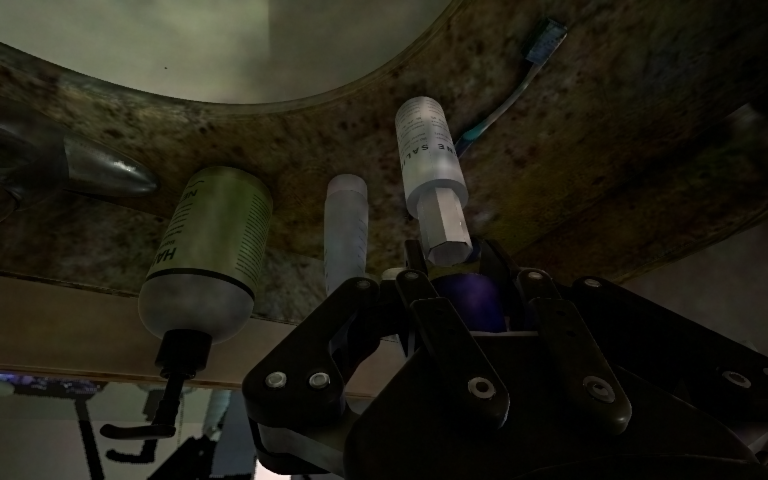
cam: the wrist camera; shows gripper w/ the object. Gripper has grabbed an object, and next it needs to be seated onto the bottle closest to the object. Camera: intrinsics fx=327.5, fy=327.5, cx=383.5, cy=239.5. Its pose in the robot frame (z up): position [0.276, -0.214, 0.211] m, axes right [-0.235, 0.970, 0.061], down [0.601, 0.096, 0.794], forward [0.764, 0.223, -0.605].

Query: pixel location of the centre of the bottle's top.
[449, 254]

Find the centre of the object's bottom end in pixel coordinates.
[458, 291]

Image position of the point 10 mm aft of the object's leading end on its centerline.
[461, 312]

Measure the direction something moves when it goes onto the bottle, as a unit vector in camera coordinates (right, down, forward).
[-0.06, -0.79, 0.61]

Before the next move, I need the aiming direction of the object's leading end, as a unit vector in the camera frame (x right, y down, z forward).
[0.01, -0.81, 0.59]

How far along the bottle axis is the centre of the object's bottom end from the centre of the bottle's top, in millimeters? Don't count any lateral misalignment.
20.8 mm

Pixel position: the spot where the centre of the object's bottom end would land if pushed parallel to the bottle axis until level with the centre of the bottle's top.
[449, 254]

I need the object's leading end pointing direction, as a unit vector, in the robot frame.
[-0.04, 0.06, -1.00]

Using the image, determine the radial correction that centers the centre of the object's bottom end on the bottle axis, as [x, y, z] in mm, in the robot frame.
[0.1, -0.4, 0.0]

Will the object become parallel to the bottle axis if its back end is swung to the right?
yes

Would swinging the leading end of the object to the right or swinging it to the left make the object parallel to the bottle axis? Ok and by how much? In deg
4° left

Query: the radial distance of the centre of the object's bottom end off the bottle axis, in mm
0.4
